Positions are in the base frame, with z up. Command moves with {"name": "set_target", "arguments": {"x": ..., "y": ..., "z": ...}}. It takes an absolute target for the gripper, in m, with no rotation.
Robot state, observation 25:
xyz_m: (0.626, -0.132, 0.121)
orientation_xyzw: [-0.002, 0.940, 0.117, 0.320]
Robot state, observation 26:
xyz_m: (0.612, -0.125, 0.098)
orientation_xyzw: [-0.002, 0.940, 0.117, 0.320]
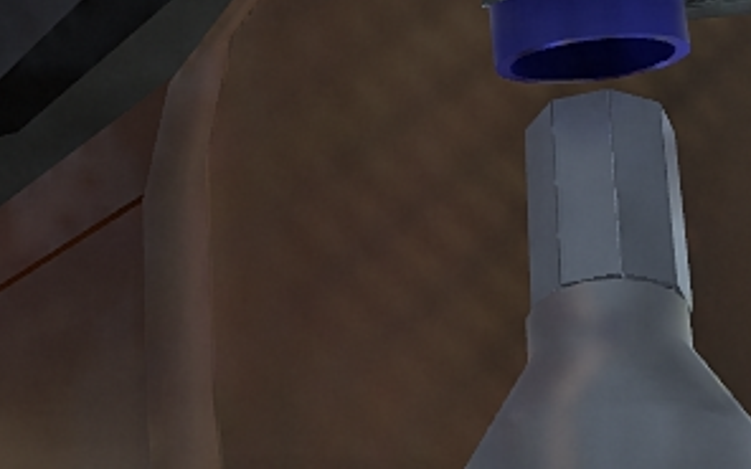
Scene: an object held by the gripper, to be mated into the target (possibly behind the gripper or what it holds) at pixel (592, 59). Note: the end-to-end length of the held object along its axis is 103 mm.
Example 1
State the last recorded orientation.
[-0.002, 0.940, 0.117, 0.320]

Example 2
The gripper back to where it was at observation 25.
{"name": "set_target", "arguments": {"x": 0.626, "y": -0.132, "z": 0.121}}
